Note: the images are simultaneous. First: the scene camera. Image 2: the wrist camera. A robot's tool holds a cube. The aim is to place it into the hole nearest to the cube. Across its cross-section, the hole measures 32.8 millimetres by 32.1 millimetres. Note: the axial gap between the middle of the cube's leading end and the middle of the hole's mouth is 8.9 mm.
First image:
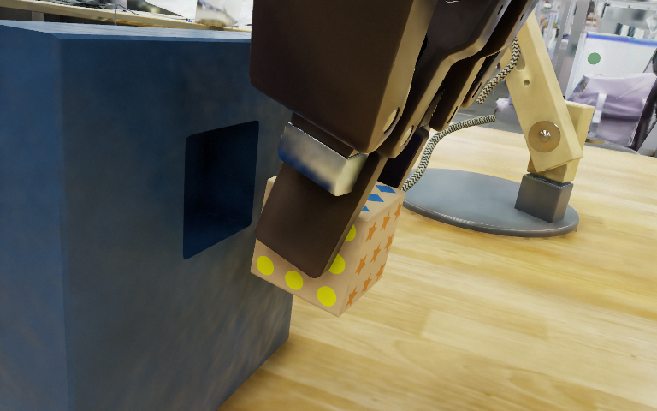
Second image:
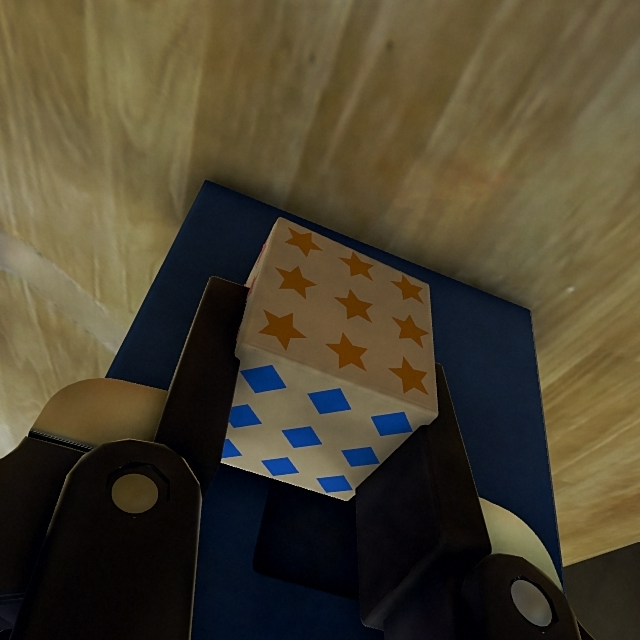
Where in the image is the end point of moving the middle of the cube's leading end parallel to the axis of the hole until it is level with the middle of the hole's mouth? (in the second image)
(267, 429)
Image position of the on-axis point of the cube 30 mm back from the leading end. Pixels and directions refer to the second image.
(353, 309)
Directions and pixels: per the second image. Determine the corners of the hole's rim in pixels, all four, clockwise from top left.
(287, 410), (425, 456), (419, 617), (249, 571)
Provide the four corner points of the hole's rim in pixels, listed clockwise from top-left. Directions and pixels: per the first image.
(185, 135), (259, 119), (251, 224), (181, 262)
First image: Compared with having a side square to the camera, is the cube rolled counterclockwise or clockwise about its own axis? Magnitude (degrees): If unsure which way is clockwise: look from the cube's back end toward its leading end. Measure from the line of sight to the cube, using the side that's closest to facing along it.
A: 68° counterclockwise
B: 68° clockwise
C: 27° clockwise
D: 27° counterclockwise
D
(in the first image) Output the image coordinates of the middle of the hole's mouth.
(223, 186)
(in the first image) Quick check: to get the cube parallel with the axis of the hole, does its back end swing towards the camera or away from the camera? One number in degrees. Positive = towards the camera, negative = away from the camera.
-1
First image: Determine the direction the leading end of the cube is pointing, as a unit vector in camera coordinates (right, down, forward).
[-0.85, -0.37, 0.36]
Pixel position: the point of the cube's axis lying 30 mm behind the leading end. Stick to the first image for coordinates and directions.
(373, 252)
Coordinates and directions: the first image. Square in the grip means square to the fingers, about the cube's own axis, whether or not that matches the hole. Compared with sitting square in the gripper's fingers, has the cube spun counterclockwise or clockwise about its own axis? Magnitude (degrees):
0°
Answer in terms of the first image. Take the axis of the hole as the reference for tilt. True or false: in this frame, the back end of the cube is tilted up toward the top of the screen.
False
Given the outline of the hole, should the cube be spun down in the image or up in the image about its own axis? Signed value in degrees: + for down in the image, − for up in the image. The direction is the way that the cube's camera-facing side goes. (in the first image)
-1
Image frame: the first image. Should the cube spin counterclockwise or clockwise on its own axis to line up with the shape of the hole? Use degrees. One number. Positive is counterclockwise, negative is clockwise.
-1
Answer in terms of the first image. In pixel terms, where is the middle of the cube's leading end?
(284, 211)
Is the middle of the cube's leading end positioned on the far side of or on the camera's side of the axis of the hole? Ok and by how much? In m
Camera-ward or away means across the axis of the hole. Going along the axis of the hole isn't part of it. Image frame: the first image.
far side, 0.0219 m
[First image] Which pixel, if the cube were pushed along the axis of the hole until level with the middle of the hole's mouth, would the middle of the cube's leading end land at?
(258, 204)
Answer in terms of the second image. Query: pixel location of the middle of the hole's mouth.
(348, 506)
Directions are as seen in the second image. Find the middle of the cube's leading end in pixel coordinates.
(280, 410)
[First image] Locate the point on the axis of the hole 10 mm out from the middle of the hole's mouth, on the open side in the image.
(255, 194)
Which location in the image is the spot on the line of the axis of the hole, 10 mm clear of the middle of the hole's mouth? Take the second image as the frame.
(369, 490)
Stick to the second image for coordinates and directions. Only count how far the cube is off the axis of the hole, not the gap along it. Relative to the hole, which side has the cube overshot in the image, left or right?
Left
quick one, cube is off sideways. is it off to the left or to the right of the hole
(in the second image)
to the left
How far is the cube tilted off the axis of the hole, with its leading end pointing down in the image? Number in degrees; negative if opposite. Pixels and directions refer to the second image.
7
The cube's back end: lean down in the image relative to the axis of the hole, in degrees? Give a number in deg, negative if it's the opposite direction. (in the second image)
-7
